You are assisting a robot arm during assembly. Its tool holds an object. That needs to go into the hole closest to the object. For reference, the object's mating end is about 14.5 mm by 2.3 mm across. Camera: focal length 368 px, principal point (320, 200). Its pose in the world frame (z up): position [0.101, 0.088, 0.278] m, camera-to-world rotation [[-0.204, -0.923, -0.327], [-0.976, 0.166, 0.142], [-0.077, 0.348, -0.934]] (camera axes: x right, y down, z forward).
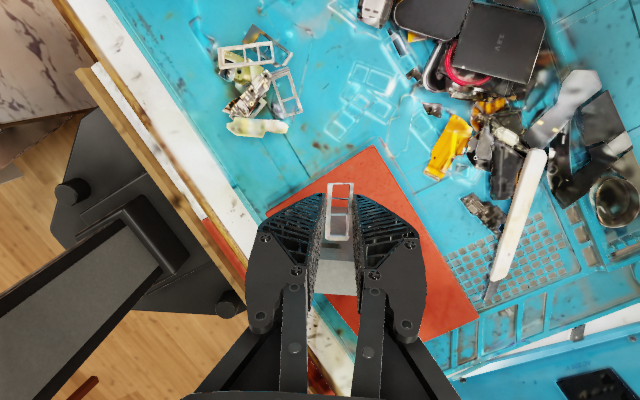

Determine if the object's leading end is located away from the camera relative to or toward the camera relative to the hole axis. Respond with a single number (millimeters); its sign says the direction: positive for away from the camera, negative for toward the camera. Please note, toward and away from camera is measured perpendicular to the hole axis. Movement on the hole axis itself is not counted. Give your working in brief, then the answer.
Leading end at (336, 239), hole at (326, 245)
Gap along the axis ≈ 7.2 mm
Pushed straight in, it lands at (335, 250)
Its miss has a component of 4.5 px toward the camera
Scale that way ≈ 0.78 px/mm
Offset = 4.5 / 0.78 = 5.8 mm
So: -5.8

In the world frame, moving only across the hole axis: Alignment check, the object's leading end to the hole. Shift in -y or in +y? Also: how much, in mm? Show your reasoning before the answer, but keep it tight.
Move right ≈ -6.0 mm, along [-0.27, -0.96, -0.01]
Move away from the camera ≈ 5.7 mm, along [0.00, 0.01, -1.00]
y: -6.0 × -0.96 + 5.7 × 0.01 = 5.8 mm
So: +y, 5.8 mm

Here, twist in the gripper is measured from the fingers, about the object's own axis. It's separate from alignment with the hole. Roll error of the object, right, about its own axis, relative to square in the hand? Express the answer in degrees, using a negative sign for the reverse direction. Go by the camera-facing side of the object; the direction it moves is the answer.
5

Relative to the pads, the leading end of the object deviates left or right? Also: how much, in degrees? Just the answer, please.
Left, 2°

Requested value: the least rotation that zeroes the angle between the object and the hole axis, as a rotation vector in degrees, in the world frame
[1, 4, -1]

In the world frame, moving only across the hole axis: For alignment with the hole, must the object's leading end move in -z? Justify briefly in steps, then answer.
Move right ≈ -6.0 mm, along [-0.27, -0.96, -0.01]
Move away from the camera ≈ 5.7 mm, along [0.00, 0.01, -1.00]
z: -6.0 × -0.01 + 5.7 × -1.0 = -5.6 mm
So: Yes

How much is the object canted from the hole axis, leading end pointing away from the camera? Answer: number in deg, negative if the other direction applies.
4

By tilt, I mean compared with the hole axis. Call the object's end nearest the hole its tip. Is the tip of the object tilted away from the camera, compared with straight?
Yes

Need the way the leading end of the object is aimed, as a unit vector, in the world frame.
[-0.97, 0.25, -0.06]
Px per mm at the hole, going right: 1.6
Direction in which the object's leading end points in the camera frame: [-0.04, 0.91, 0.41]
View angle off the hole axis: 62°
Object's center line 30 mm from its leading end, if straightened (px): (340, 192)
